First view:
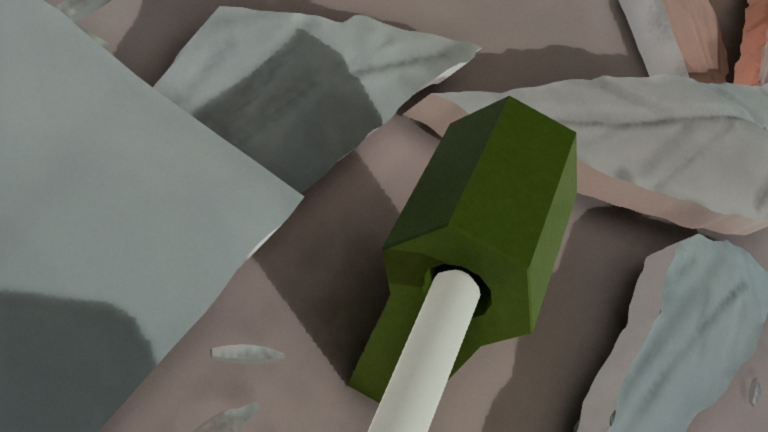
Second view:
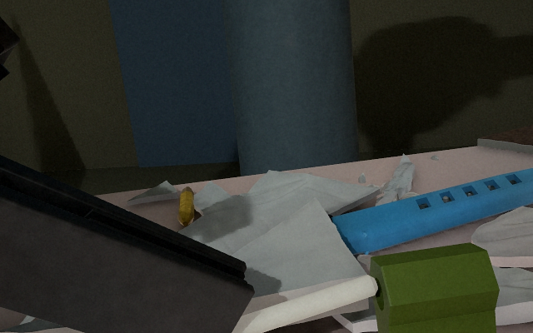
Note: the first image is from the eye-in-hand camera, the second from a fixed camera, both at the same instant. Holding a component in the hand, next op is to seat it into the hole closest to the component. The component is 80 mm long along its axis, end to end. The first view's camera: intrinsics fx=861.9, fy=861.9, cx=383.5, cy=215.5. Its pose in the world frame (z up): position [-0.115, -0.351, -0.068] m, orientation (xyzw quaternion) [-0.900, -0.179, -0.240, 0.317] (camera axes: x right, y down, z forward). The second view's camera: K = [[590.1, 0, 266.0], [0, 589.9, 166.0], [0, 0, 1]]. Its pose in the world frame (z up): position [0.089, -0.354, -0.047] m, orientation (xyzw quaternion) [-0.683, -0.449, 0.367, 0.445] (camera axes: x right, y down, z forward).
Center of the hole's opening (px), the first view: (456, 292)
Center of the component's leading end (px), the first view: (460, 278)
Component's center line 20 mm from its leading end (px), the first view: (412, 396)
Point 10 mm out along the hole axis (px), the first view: (435, 340)
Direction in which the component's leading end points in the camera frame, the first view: [0.37, -0.72, 0.59]
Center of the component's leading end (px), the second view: (375, 283)
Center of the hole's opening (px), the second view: (379, 294)
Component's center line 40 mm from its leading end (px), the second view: (258, 322)
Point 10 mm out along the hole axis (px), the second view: (349, 298)
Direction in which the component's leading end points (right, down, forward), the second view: [0.95, -0.29, 0.09]
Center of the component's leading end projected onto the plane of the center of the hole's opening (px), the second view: (377, 283)
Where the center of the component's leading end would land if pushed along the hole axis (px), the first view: (461, 276)
